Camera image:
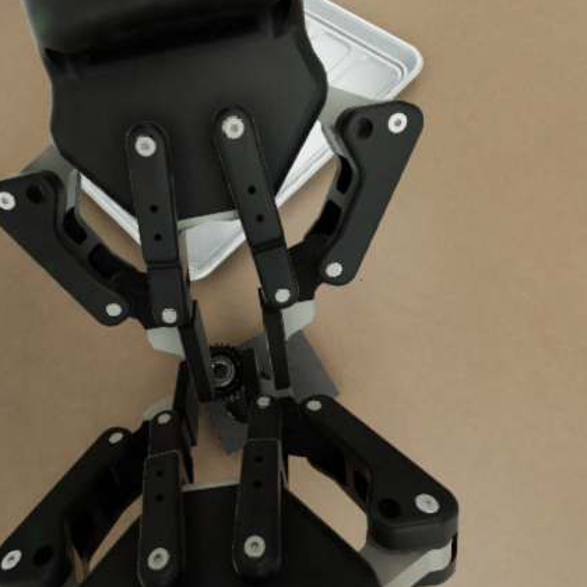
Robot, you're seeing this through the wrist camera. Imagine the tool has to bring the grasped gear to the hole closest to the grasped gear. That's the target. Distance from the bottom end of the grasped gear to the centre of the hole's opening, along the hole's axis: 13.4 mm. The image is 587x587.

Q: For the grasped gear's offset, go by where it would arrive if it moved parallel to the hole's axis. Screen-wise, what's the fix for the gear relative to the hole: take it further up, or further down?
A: Take it further down on the screen.
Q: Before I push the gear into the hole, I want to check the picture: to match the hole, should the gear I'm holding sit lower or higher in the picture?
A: lower
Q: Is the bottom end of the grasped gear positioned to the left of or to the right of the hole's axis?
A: left
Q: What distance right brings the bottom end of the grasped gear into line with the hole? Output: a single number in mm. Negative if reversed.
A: 13.2
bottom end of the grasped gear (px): [223, 375]
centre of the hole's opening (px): [250, 394]
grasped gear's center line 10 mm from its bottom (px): [220, 371]
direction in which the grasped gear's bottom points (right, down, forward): [0.15, 0.41, 0.90]
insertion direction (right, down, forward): [0.12, 0.34, 0.93]
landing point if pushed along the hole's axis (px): [225, 378]
